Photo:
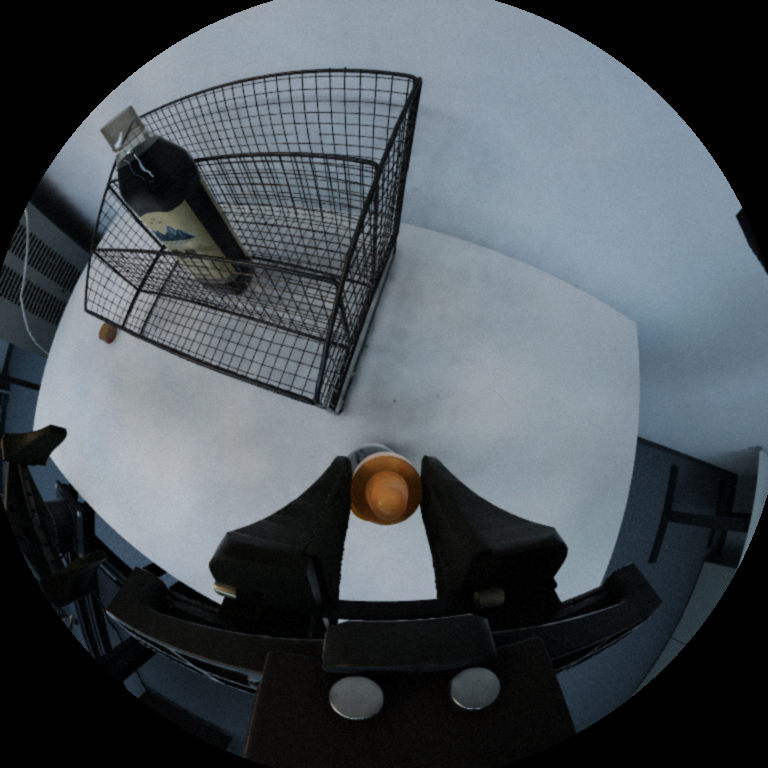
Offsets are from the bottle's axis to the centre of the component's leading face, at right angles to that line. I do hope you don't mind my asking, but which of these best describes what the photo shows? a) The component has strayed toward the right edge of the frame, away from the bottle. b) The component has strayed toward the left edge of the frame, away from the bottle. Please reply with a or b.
a
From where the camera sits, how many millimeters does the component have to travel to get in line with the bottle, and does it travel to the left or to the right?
6.7 mm, to the left
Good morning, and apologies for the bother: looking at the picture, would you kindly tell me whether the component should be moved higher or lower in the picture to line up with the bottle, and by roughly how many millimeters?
Lower, by 11.0 mm
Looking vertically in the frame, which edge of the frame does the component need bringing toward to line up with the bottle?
The bottom edge
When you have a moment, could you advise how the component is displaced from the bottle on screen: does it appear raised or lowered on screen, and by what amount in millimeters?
Raised, 11.0 mm
